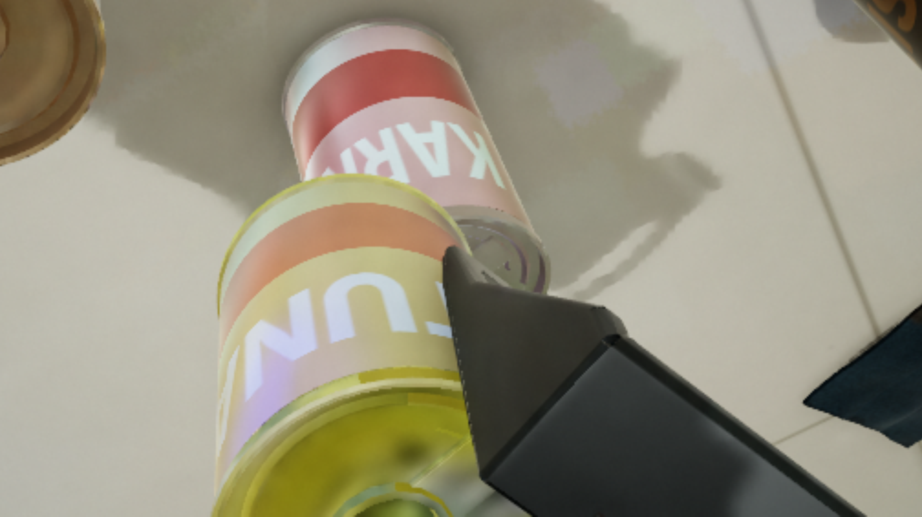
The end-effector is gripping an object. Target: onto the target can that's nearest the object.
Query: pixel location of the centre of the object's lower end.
(347, 293)
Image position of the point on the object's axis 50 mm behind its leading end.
(375, 432)
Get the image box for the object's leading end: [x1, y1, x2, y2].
[218, 173, 475, 403]
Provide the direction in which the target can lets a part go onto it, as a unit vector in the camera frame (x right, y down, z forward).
[-0.20, -0.66, 0.72]
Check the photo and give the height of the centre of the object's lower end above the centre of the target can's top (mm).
16.9 mm
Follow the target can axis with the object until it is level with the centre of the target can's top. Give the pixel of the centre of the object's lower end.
(332, 236)
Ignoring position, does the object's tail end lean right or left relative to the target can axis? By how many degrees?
0 degrees
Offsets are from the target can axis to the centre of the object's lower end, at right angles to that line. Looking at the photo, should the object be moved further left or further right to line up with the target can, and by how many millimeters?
Further right, 19.9 mm
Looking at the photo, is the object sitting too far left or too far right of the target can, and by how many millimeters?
Too far left, 19.9 mm
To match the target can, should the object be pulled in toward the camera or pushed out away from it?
Pushed out
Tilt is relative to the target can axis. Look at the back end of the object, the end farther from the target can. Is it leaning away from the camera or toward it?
Toward it
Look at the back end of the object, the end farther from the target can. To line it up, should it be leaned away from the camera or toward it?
Away
